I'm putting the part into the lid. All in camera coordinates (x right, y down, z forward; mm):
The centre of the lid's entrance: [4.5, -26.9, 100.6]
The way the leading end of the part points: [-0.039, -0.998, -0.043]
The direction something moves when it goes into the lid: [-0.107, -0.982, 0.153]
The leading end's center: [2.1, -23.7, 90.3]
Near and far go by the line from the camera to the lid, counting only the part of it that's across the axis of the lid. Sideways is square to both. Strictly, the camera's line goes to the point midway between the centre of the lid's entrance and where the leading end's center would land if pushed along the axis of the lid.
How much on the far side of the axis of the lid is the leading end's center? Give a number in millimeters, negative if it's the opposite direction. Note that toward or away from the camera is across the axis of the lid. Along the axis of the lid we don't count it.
-9.9
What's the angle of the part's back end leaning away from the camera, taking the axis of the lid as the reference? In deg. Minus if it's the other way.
11
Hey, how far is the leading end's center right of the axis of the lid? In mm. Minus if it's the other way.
-2.0
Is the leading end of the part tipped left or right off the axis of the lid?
Right
